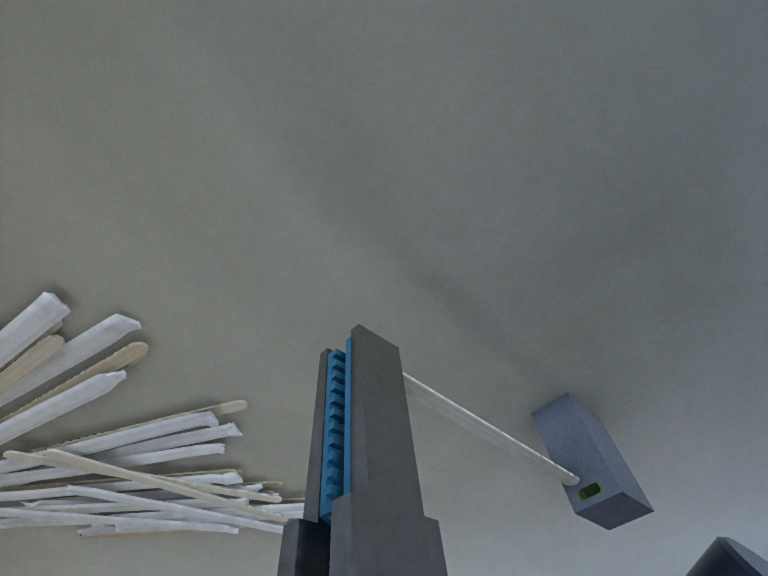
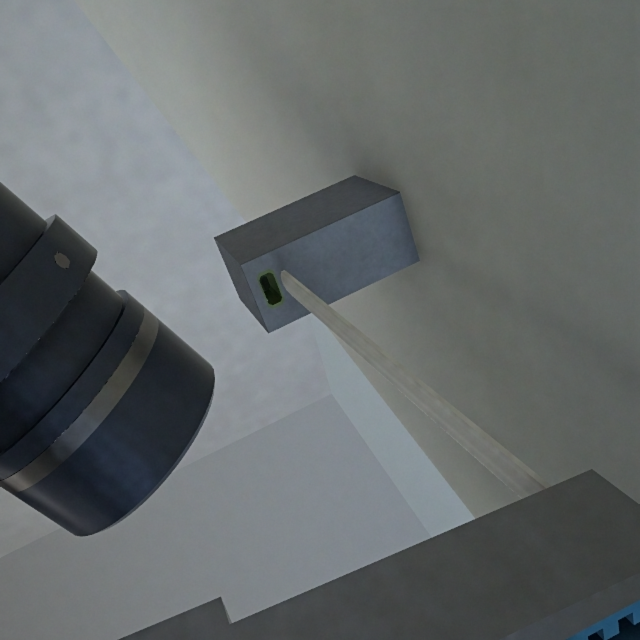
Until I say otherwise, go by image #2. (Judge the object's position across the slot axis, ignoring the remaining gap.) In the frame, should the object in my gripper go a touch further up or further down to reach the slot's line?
down
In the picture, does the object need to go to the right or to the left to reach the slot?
It needs to go to the left.
